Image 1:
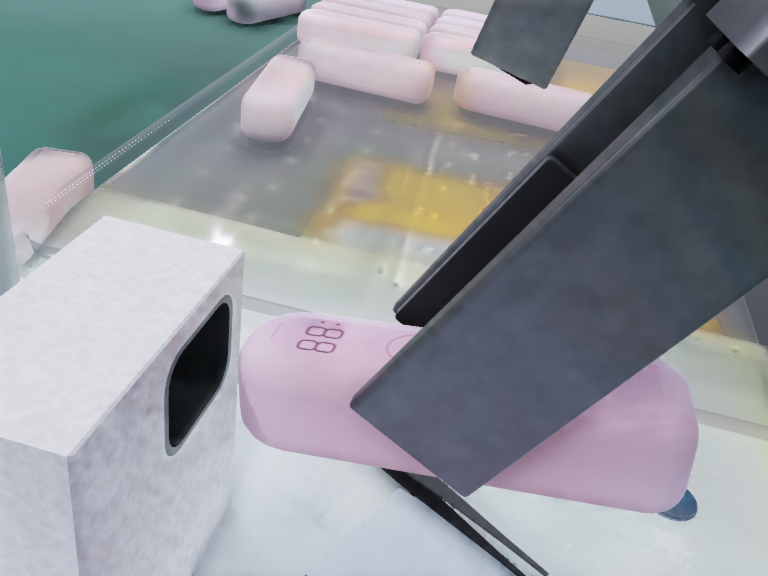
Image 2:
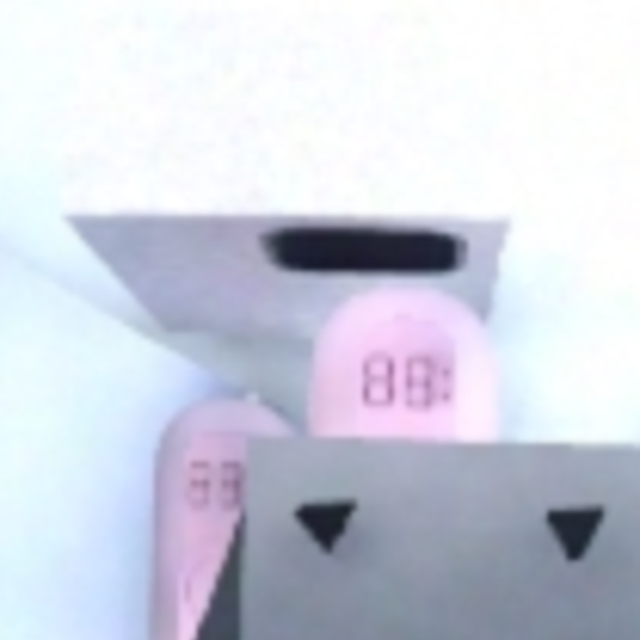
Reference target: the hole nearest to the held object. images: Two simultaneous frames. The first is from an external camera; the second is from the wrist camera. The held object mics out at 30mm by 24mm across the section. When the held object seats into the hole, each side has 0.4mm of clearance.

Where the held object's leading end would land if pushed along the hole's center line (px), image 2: (406, 257)
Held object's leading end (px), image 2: (404, 301)
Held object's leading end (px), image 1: (245, 370)
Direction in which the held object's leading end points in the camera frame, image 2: [0.02, -0.95, 0.30]
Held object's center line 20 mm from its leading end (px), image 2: (401, 414)
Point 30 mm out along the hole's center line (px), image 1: (329, 408)
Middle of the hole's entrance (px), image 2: (365, 252)
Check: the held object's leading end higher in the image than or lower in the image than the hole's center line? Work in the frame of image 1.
Higher
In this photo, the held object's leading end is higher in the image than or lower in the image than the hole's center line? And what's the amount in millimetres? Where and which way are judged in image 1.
Higher, 3.0 mm
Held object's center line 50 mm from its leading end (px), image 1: (461, 404)
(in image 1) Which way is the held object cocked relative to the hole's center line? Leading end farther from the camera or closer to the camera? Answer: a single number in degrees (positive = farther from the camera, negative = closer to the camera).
5
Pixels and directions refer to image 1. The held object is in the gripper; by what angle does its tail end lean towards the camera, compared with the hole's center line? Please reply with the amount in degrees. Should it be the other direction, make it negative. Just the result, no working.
5
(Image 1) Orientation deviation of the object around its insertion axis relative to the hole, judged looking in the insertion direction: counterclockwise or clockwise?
clockwise
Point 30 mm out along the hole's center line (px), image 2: (358, 428)
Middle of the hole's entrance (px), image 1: (200, 372)
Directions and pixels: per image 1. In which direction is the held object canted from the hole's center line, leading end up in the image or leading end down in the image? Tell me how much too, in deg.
Down, 6°
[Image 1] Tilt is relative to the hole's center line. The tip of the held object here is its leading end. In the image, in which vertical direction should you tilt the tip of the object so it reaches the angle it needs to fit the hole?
Up
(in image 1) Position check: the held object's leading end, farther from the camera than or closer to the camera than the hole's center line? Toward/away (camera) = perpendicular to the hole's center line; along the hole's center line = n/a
Farther
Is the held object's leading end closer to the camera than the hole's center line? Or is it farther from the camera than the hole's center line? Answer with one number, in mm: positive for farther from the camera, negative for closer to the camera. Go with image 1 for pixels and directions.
6.5
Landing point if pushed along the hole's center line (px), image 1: (213, 362)
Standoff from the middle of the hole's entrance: 7.8 mm
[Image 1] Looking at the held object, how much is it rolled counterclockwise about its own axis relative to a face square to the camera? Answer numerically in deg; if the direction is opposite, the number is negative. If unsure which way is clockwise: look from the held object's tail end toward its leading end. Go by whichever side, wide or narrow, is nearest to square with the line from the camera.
34
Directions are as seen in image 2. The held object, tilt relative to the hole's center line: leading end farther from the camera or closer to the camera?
Farther
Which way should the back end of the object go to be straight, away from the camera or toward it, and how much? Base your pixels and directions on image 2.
Away from the camera, 8 degrees.
